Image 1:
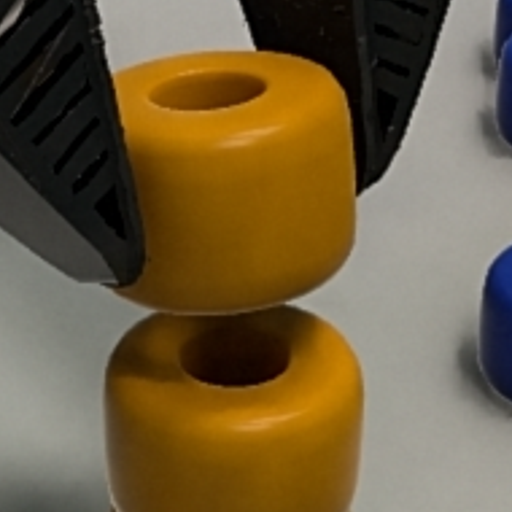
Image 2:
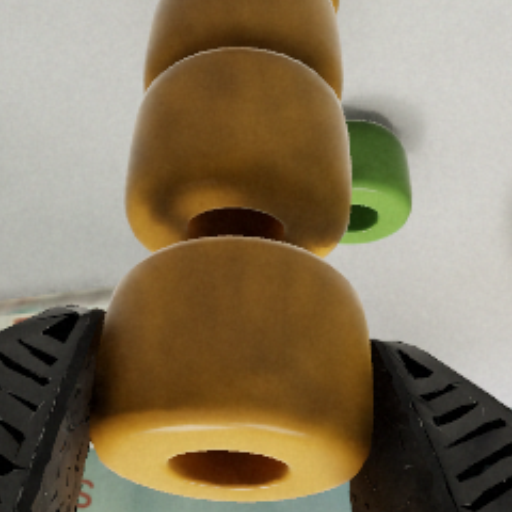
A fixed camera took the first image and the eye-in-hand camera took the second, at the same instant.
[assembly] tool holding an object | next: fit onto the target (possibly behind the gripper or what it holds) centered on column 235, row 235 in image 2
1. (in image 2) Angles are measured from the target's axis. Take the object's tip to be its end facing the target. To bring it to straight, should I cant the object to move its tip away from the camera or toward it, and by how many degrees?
Tip toward the camera, 8°
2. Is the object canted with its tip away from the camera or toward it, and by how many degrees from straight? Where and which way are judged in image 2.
Tip away from the camera, 8°
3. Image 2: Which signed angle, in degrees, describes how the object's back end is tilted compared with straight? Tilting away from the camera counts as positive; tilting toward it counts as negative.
-8°
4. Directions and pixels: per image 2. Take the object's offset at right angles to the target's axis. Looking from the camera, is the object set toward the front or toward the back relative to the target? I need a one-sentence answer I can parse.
It is set toward the front.
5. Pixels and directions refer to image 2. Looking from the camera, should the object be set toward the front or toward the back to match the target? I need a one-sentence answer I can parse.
It should be set toward the back.
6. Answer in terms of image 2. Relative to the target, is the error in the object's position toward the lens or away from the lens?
Toward the lens
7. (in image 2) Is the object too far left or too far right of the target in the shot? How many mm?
Right, 1 mm
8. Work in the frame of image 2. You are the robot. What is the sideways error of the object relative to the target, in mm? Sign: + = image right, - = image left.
+1 mm
